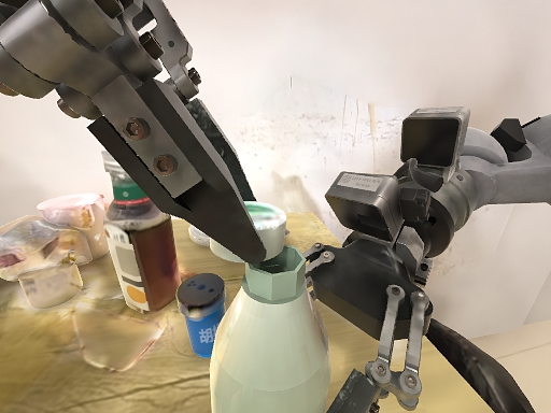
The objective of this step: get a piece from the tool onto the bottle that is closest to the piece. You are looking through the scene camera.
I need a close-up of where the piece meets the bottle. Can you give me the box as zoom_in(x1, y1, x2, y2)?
zoom_in(180, 170, 360, 350)
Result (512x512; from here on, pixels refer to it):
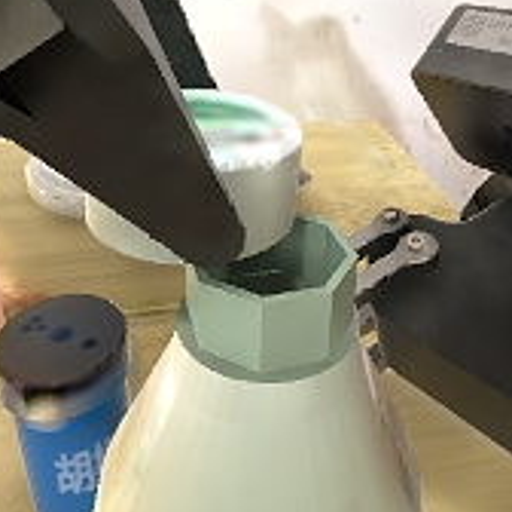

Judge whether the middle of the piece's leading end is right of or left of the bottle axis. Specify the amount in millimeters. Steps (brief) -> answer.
Bottom at [192, 211], bottle at [271, 248]
Gap along the axis ≈ 4.0 mm
Pushed straight on, it lands at [192, 235]
Its miss has a component of 78.3 px left
Scale that way ≈ 6.75 px/mm
Offset = 78.3 / 6.75 = 11.6 mm
Answer: 11.6 mm left

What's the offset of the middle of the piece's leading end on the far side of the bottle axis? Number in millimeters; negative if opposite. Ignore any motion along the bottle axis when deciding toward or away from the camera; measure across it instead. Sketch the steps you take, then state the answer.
Bottom at [192, 211], bottle at [271, 248]
Gap along the axis ≈ 4.0 mm
Pushed straight on, it lands at [192, 235]
Its miss has a component of 14.7 px away from the camera
Scale that way ≈ 3.73 px/mm
Offset = 14.7 / 3.73 = 3.9 mm
Answer: 3.9

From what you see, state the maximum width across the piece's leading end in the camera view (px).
208

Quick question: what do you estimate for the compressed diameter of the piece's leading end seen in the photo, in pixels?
101

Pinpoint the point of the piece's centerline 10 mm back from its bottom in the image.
[194, 149]

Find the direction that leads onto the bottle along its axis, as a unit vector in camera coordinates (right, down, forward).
[-0.02, 0.93, 0.36]

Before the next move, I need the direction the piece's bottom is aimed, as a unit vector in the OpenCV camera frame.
[-0.07, 0.94, 0.33]

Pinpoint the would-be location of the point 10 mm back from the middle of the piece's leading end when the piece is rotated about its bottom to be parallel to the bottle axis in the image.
[190, 149]

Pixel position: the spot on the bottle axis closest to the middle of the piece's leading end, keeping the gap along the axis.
[271, 224]
